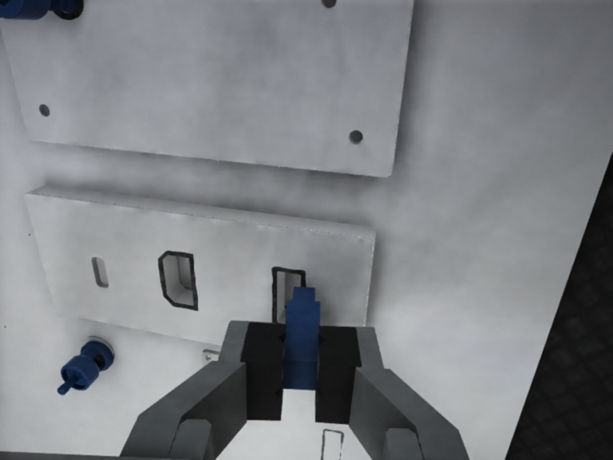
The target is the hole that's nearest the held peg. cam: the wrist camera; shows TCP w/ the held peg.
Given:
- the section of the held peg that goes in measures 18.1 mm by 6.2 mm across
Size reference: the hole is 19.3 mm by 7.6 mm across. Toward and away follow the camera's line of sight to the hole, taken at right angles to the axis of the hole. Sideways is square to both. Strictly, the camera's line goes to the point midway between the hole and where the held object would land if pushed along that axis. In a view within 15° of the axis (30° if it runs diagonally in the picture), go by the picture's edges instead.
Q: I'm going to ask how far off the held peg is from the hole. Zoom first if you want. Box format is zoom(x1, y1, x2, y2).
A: zoom(220, 220, 370, 370)
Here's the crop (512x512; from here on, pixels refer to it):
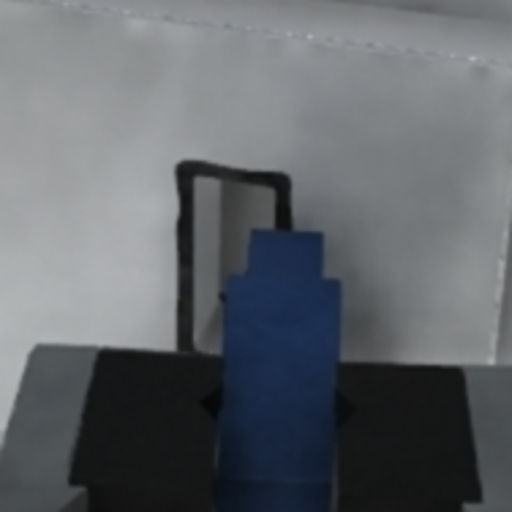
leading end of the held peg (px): (282, 316)
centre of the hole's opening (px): (232, 274)
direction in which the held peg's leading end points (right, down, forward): [0.02, -0.43, 0.90]
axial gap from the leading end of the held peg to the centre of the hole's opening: 2 mm
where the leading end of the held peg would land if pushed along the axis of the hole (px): (288, 302)

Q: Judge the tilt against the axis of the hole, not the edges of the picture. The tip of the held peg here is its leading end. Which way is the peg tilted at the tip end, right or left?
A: Left

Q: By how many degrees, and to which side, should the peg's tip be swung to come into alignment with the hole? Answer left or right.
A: 12 degrees, right

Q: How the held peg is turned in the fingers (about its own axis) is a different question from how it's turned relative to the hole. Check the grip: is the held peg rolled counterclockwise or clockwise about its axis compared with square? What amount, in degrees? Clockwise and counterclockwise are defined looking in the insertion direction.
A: 0°

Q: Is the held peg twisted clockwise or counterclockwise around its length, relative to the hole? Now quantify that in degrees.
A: 0°
